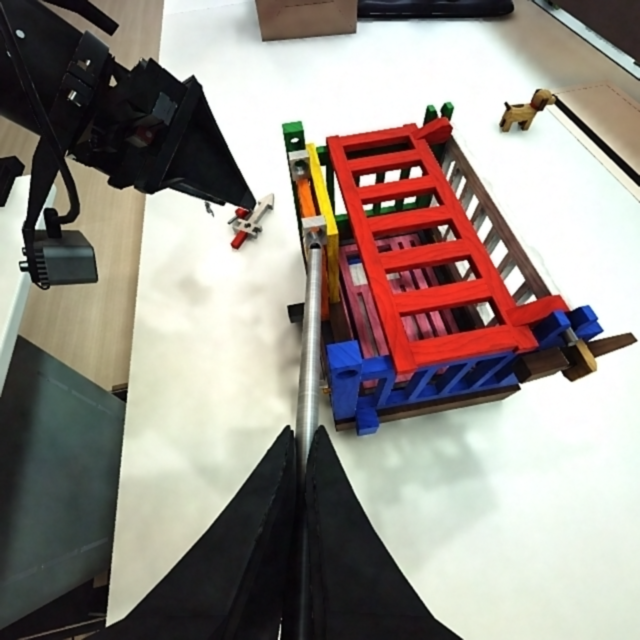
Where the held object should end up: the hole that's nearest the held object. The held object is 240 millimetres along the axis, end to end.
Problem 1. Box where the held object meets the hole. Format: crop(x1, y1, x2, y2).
crop(260, 190, 360, 290)
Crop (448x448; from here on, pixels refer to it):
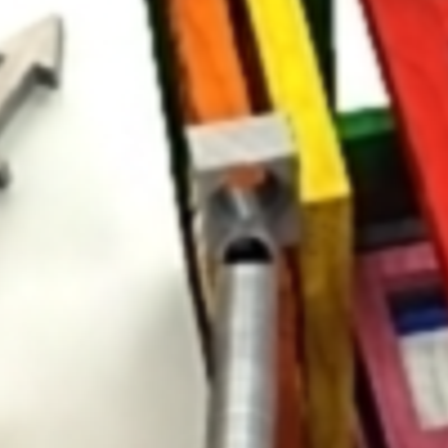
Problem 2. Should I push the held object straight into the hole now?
Not yet. Tilt the held object's tail end 8° right and 16° to the far side, pivoting on its leading end. Shift the held object 1.0 mm right and 3.3 mm to the near side. Then guide it straight in.
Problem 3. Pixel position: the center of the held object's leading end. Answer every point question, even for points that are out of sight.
(249, 233)
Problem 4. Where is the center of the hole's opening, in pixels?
(250, 199)
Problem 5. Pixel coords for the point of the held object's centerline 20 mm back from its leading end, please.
(245, 320)
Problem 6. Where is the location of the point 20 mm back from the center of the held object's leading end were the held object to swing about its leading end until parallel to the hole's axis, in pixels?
(275, 348)
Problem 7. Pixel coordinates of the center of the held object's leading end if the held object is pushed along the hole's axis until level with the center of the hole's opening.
(246, 218)
